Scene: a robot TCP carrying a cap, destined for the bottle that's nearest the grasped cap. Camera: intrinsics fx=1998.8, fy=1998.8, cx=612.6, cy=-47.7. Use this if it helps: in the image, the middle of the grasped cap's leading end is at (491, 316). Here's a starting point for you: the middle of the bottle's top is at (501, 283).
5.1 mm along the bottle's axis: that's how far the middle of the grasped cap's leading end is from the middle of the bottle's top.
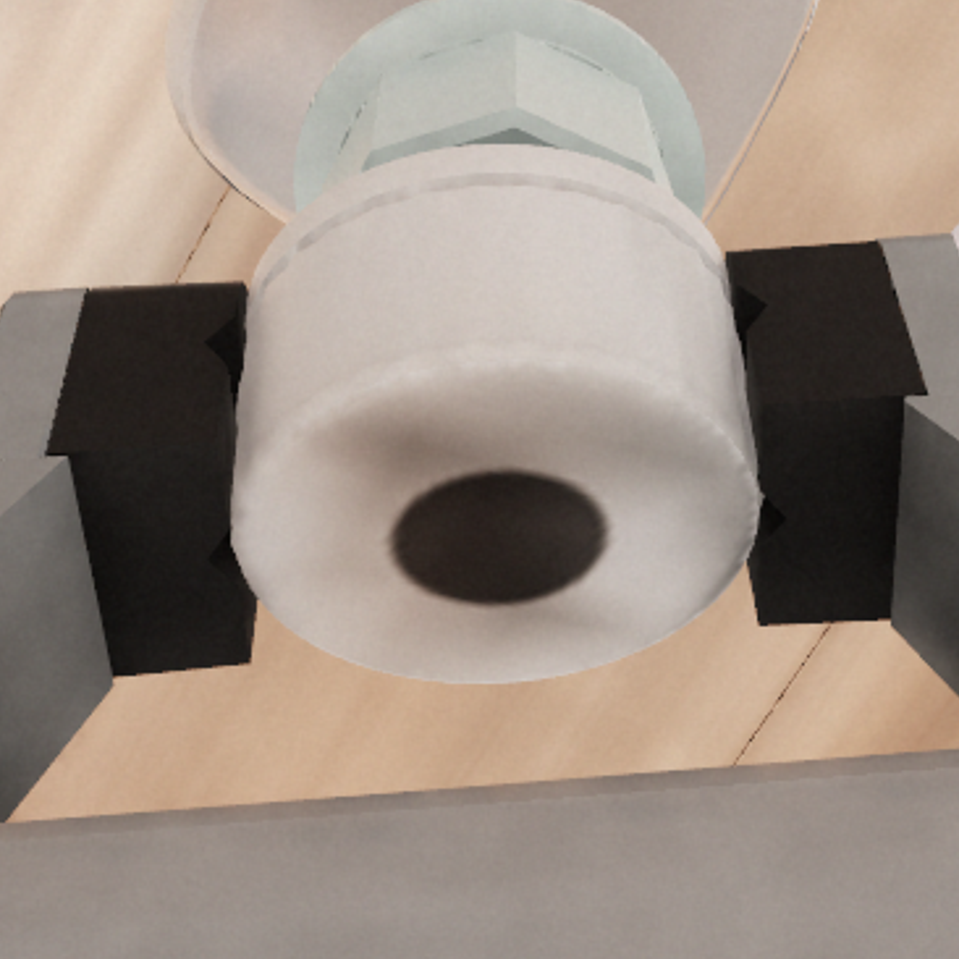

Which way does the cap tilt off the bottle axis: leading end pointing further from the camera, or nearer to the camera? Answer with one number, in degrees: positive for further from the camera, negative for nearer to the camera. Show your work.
If it were straight, the cap would be seen about 29° from end-on
It's seen about 48° from end-on
Its rear end leans 48 - 29 = 19° further from the camera, so its leading end points nearer to the camera
Answer: -19
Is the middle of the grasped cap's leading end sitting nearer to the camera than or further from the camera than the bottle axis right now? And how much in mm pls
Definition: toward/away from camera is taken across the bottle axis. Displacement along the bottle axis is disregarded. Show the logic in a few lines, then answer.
Leading end at (491, 316), bottle at (501, 283)
Gap along the axis ≈ 5.1 mm
Pushed straight on, it lands at (491, 278)
Its miss has a component of 4.9 px nearer to the camera
Scale that way ≈ 13.12 px/mm
Offset = 4.9 / 13.12 = 0.4 mm
Answer: nearer, 0.4 mm
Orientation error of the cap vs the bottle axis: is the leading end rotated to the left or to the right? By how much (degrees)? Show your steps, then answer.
Leading end at (491, 316)
10 mm back along its center line: (495, 438)
If it were straight, that would be at (490, 398)
The difference has a component of 5.8 px to the right
At about 16.4 px/mm, that's 5.8 / 16.4 = 0.4 mm
Its rear end leans asin(0.4 / 10) = 2° that way, so its leading end points to the left
Answer: left, 2 degrees
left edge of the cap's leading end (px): (246, 324)
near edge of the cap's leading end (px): (494, 138)
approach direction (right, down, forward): [-0.05, -0.33, 0.94]
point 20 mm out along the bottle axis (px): (501, 448)
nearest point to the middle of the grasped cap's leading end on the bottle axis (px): (501, 321)
